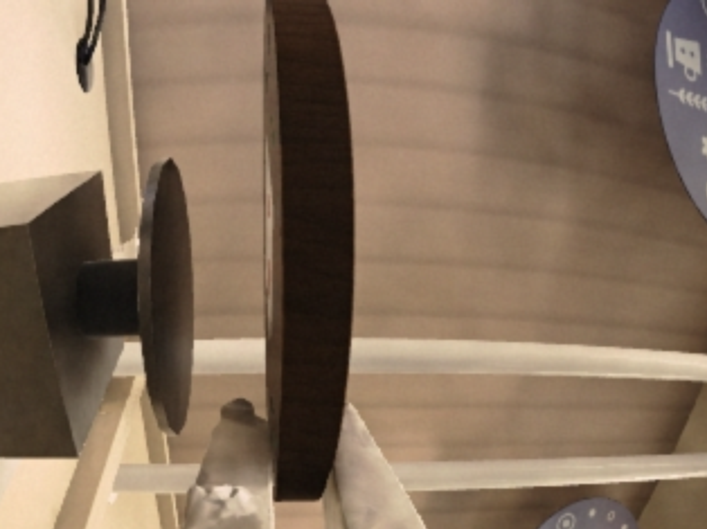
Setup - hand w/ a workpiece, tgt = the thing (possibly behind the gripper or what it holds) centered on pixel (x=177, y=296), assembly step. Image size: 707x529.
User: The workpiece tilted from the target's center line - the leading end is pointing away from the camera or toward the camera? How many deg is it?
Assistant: toward, 1°
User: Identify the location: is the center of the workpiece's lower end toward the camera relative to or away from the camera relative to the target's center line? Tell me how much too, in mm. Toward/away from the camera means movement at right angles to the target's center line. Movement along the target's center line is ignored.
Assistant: Can't tell exactly from this view: probably between 10.0 mm toward and 7.0 mm away. A closer look or another angle would help.
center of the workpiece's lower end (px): (268, 244)
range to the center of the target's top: 15.4 cm
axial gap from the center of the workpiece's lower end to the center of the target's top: 25.2 mm
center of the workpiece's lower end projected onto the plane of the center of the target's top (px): (175, 246)
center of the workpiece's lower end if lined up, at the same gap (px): (269, 294)
